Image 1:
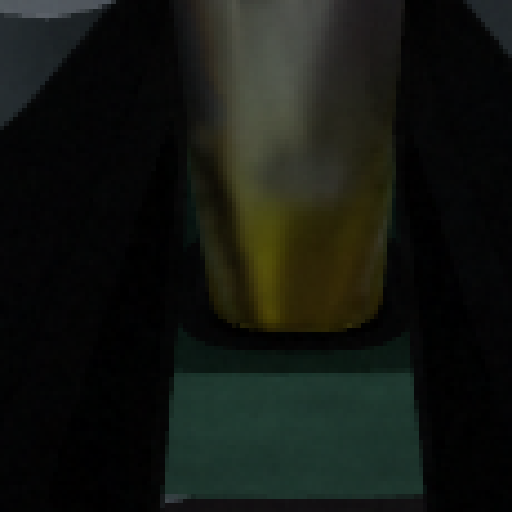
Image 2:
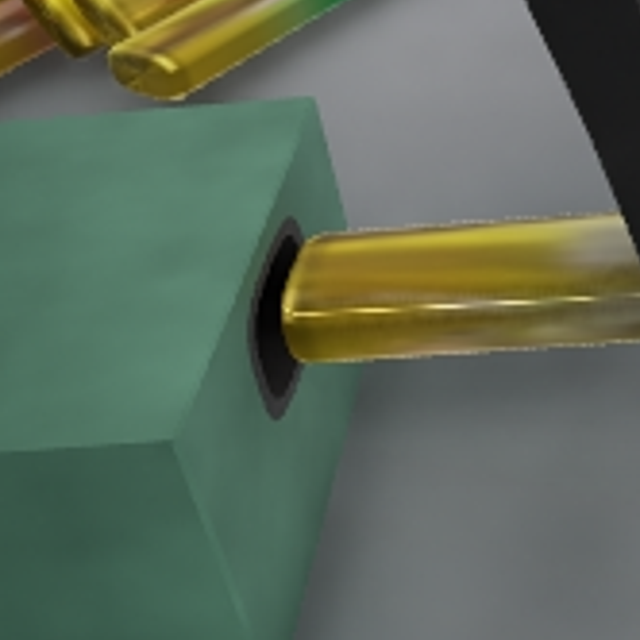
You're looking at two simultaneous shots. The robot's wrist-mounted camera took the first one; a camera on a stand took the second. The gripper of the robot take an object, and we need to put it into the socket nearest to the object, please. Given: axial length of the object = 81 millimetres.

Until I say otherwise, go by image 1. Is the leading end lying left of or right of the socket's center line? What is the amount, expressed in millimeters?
Right, 0.1 mm
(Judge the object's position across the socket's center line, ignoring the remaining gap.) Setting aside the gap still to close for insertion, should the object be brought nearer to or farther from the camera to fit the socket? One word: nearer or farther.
farther
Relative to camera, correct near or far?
Far
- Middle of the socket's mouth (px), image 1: x=295, y=288
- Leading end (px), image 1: x=296, y=299
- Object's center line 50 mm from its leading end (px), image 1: x=289, y=76
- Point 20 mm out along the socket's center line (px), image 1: x=289, y=215
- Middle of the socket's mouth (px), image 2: x=284, y=315
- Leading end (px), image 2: x=298, y=297
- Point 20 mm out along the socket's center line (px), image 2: x=440, y=303
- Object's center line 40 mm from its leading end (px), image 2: x=615, y=275
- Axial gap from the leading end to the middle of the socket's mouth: 2.5 mm
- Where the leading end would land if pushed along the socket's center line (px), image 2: x=279, y=299
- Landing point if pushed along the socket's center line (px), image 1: x=297, y=307
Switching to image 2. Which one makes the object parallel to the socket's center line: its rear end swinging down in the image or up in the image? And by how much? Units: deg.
0°
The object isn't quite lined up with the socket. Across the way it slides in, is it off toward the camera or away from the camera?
toward
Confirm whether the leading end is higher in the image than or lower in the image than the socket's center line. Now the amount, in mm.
Higher, 2.1 mm
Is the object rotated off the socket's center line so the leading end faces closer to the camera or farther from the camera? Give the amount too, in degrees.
Farther, 1°
